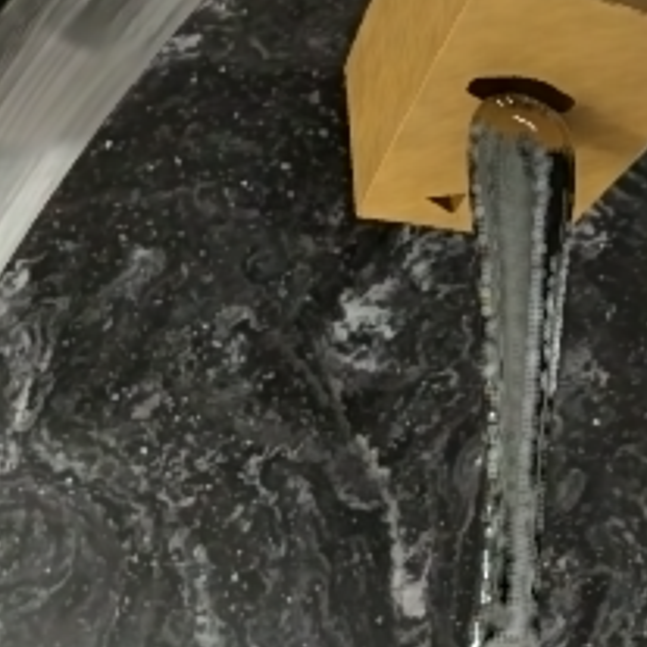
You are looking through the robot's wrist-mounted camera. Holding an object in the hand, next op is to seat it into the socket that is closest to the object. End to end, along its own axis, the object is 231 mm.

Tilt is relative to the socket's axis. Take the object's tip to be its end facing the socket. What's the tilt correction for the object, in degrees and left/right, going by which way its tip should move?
7.5° left

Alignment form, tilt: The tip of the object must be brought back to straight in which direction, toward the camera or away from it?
The tip must be brought back 5.8° away from the camera.

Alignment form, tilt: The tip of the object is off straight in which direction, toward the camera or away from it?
The tip is off straight by 5.8° toward the camera.

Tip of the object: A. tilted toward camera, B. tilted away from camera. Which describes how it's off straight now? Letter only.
A
